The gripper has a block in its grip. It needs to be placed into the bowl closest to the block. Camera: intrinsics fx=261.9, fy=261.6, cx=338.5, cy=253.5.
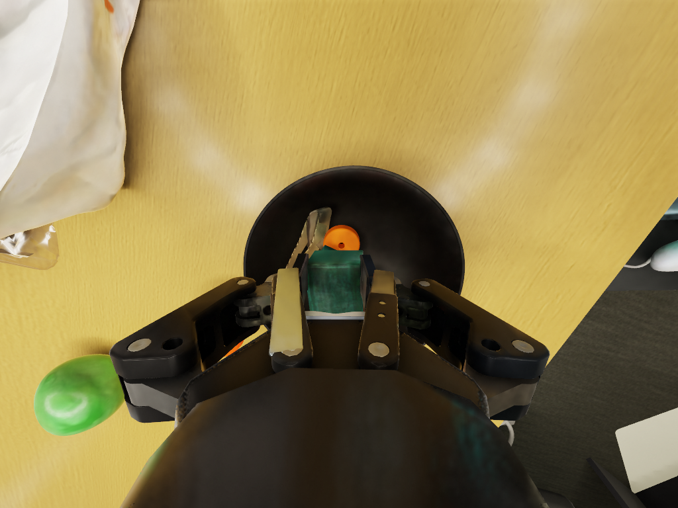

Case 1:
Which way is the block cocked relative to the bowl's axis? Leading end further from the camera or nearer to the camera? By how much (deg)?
Further, 1.5°
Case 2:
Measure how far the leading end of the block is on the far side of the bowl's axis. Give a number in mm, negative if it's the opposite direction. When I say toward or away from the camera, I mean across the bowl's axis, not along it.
-9.0
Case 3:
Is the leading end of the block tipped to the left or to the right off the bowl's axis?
Right
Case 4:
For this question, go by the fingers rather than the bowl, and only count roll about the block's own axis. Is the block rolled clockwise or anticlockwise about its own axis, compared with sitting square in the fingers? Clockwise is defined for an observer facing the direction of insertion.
Anticlockwise
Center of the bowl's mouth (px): (351, 282)
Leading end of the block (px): (340, 273)
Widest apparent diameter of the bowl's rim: 215 px
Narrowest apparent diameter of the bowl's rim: 195 px
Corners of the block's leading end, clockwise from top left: (314, 250), (363, 248), (365, 296), (319, 297)
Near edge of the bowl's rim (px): (358, 169)
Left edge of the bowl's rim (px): (244, 276)
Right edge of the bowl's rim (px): (460, 288)
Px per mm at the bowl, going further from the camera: 1.1
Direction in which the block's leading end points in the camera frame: [0.11, -0.34, 0.93]
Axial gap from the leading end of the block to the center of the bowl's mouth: 4.9 mm
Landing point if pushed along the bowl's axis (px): (340, 271)
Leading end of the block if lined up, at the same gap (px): (351, 285)
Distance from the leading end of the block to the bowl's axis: 12.4 mm
